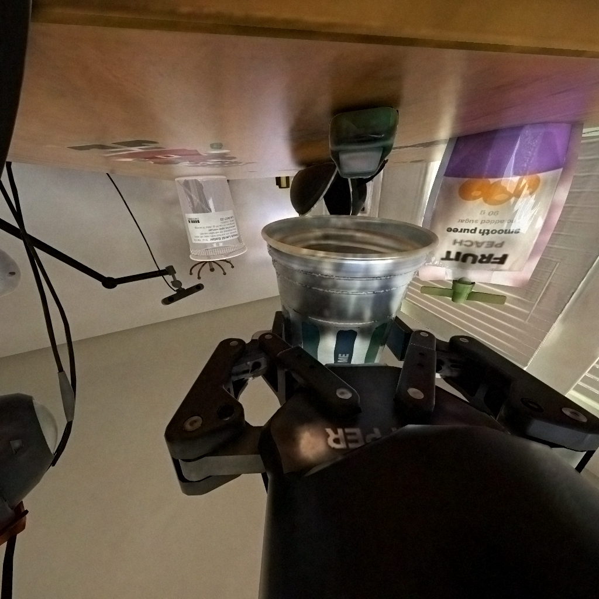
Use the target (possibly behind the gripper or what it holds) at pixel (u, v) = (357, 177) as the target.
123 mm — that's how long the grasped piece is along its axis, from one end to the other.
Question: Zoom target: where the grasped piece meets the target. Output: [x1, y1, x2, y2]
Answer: [200, 50, 520, 370]
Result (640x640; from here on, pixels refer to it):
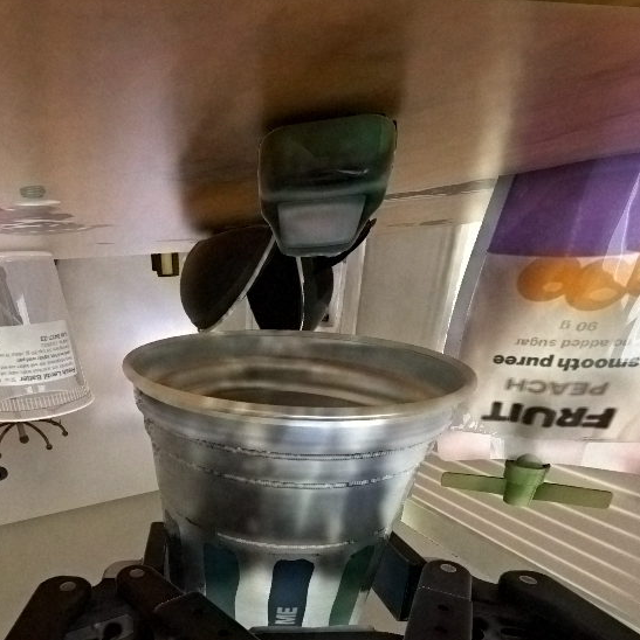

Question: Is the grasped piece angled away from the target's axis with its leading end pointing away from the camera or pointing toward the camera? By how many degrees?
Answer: Toward, 1.3°

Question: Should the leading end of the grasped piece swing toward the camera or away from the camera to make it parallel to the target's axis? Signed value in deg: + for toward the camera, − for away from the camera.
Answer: -1.3

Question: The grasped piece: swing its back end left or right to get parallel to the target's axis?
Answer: Right

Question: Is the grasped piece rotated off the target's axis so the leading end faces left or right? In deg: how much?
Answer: Right, 4.0°

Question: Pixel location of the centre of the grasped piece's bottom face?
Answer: (288, 355)

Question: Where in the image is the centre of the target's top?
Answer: (315, 254)

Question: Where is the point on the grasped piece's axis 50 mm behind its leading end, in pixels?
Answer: (272, 501)

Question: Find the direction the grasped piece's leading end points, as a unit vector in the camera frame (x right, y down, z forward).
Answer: [0.00, -0.86, -0.51]

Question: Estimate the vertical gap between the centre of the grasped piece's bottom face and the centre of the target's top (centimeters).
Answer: 2.51 cm

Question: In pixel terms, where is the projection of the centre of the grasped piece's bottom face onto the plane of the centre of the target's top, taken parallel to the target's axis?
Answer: (293, 255)
